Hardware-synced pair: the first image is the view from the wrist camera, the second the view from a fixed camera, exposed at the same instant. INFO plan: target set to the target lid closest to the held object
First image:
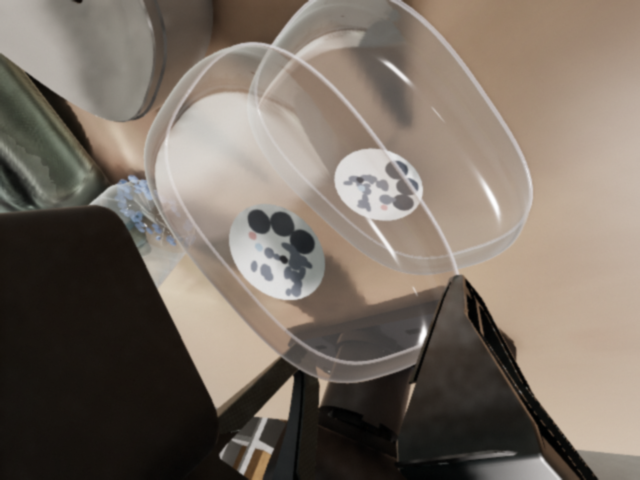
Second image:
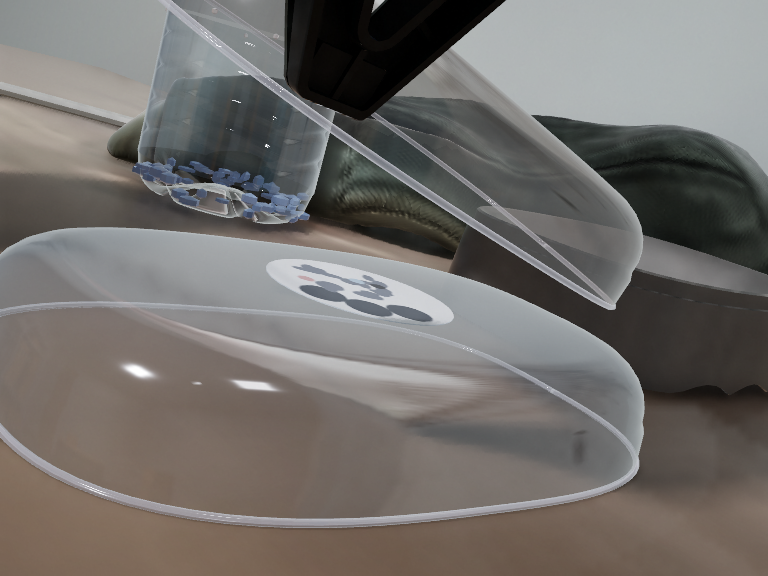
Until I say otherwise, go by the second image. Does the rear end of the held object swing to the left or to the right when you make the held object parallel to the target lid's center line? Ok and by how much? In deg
Left, 21 deg

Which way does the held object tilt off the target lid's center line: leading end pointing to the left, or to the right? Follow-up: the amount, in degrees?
Left, 21 deg

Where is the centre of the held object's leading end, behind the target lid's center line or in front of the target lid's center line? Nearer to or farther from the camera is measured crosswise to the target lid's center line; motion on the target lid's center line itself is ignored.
Behind

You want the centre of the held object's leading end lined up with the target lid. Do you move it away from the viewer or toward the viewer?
Toward

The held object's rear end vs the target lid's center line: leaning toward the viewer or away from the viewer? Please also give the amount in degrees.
Toward, 1 deg

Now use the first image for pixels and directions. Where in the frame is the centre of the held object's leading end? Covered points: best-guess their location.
(300, 229)

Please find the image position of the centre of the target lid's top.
(376, 188)

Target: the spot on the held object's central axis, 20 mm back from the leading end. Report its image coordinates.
(277, 251)

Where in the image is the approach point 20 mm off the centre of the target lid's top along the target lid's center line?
(364, 220)

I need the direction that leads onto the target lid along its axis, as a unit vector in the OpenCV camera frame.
[0.35, -0.72, 0.61]

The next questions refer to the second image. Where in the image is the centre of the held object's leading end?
(385, 141)

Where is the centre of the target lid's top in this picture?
(359, 289)

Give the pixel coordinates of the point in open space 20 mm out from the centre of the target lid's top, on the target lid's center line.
(386, 191)

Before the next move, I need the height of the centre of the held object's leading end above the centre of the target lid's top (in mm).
27.7 mm

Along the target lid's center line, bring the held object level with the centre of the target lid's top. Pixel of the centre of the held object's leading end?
(352, 262)

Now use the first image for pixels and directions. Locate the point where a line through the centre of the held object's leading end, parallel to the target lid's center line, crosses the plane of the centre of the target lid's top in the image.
(323, 187)

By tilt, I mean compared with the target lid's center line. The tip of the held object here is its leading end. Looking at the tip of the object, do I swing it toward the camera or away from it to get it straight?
Toward

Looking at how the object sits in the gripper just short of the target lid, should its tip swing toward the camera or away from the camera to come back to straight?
Its tip should swing 20° toward the camera.
